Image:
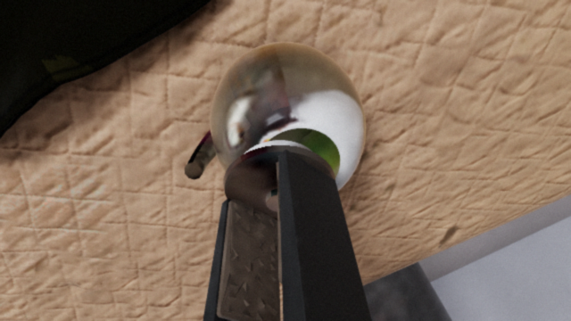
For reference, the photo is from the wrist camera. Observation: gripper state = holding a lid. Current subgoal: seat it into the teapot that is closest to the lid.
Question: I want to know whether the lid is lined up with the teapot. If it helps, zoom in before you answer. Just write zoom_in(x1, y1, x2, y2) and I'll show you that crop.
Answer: zoom_in(160, 40, 380, 260)
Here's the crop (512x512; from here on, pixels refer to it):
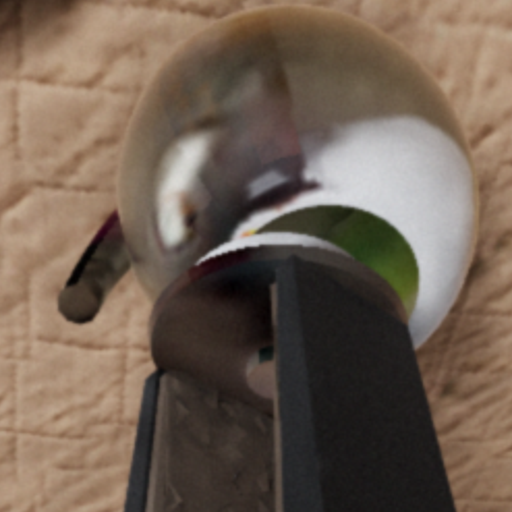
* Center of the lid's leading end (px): (277, 304)
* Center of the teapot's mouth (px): (322, 294)
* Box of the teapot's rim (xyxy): [222, 204, 418, 372]
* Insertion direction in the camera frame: [-0.12, -0.53, 0.84]
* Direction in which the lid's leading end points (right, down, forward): [-0.04, -0.71, 0.71]
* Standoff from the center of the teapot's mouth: 9.0 mm
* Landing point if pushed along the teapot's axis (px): (272, 278)
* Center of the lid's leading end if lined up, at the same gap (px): (329, 320)
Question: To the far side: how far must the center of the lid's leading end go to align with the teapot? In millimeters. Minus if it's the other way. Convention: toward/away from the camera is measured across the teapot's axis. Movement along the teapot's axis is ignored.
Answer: +6.1
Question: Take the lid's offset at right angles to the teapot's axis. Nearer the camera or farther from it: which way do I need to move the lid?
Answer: Farther from it.
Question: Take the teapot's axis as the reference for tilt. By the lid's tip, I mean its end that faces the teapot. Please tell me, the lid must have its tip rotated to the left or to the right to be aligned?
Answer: To the left.
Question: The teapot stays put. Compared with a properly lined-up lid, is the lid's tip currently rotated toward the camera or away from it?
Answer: The tip is rotated 11.9° toward the camera.
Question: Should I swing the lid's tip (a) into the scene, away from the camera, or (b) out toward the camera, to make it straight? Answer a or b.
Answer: a
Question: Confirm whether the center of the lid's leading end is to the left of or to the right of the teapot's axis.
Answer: Left
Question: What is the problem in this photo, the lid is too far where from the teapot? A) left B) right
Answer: A
